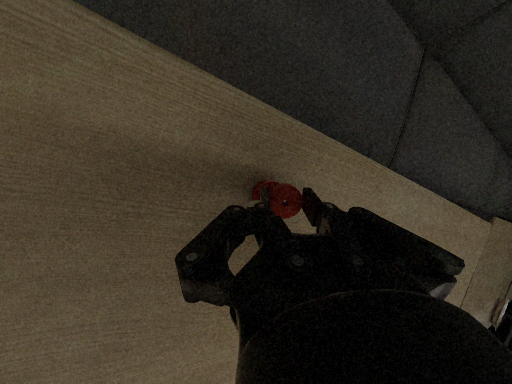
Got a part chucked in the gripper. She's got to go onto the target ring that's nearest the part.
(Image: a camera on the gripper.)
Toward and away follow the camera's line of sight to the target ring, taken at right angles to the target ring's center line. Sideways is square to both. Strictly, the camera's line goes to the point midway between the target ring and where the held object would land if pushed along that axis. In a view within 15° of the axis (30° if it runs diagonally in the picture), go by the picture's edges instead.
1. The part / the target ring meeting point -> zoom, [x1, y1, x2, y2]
[230, 150, 330, 250]
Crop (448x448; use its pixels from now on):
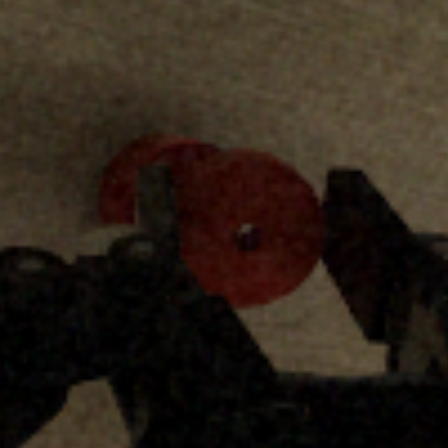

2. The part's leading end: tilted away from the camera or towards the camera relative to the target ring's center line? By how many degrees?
away, 19°

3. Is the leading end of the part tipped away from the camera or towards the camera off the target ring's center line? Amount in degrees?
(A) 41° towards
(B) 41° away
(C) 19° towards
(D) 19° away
D

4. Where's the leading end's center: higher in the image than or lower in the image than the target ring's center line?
higher

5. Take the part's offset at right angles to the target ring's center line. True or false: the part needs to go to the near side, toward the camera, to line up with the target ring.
True

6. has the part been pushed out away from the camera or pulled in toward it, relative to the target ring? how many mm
pushed out away from the camera, 2.1 mm

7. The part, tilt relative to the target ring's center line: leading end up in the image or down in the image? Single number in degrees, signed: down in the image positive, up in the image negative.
-17

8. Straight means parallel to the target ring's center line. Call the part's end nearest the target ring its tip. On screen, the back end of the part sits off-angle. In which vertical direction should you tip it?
Up

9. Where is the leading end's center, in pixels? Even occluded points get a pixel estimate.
(238, 221)

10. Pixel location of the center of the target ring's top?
(188, 211)

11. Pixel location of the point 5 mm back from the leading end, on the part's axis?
(242, 229)

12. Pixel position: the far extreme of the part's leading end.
(301, 255)

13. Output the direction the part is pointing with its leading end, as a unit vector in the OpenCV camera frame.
[-0.03, -0.34, 0.94]

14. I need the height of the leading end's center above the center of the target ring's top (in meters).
0.0179 m

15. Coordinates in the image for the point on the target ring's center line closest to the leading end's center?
(227, 228)

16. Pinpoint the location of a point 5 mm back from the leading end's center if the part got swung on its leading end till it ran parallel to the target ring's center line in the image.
(251, 226)

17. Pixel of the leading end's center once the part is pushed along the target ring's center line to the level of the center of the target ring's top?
(198, 205)
